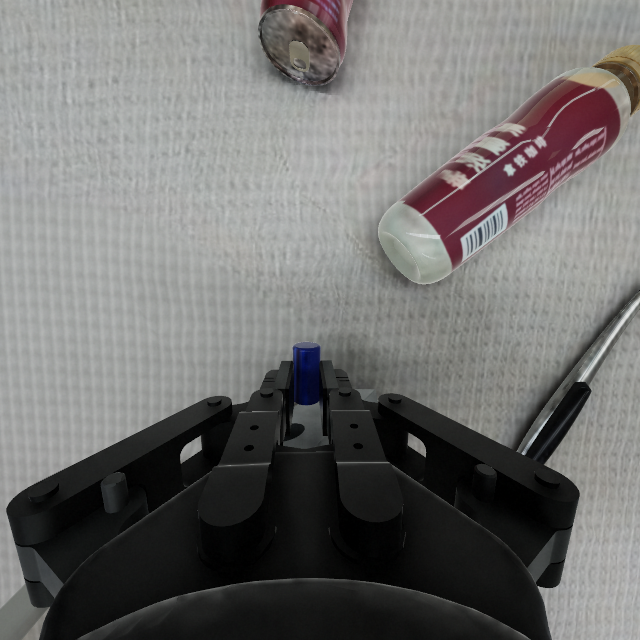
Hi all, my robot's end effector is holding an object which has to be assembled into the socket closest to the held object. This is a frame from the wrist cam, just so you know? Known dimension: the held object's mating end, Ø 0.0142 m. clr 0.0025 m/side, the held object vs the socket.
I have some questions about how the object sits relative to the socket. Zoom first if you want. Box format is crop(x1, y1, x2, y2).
crop(220, 300, 390, 470)
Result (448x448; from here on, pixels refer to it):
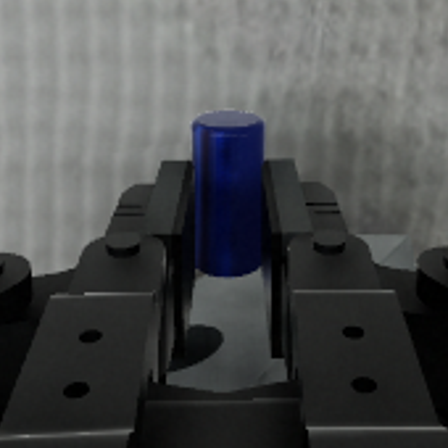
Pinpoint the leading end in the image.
(228, 261)
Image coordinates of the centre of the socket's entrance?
(175, 348)
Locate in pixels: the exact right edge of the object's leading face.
(262, 259)
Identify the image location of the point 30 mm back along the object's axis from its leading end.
(228, 119)
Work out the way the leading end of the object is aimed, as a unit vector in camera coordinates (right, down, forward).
[-0.01, 0.98, 0.19]
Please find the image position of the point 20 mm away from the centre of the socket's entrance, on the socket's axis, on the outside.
(155, 251)
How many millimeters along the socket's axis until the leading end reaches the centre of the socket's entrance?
13.2 mm
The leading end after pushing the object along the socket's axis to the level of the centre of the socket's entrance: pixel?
(240, 323)
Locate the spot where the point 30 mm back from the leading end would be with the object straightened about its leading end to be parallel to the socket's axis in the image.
(199, 118)
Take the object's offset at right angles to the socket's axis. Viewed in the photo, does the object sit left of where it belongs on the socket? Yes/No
No
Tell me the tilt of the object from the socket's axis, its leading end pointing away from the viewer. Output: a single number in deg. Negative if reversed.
+8
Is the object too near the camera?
No
